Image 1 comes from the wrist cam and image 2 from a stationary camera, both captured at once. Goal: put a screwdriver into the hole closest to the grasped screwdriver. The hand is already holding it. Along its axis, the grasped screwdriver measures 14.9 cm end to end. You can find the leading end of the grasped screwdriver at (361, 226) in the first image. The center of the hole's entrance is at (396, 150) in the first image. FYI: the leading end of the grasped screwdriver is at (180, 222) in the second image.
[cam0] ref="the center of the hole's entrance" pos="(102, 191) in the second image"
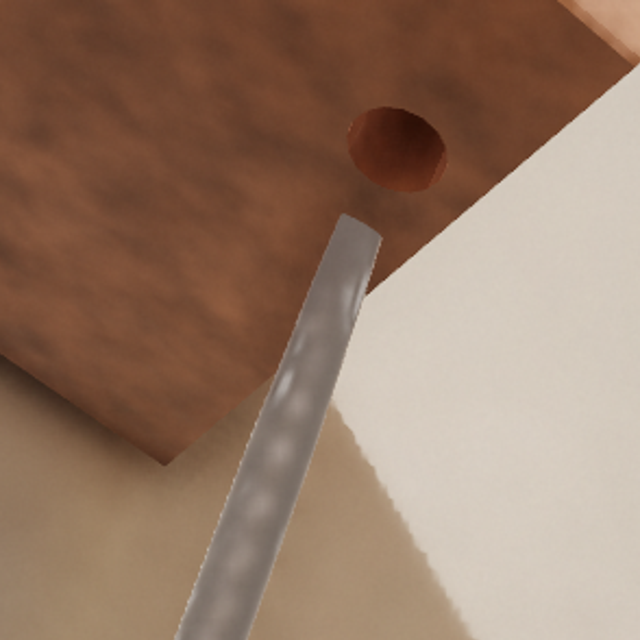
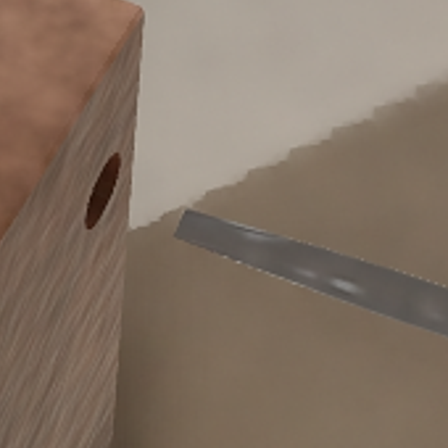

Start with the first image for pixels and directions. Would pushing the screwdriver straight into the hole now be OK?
Not yet. Tilt the screwdriver's tail end 3 deg to the left, pivoting on its leading end. Then guide it straight in.
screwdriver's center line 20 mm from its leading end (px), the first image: (293, 412)
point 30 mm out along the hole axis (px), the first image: (278, 414)
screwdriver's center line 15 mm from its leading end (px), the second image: (311, 267)
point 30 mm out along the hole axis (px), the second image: (359, 292)
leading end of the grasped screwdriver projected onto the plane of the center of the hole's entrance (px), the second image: (102, 192)
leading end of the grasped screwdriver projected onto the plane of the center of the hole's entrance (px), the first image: (395, 149)
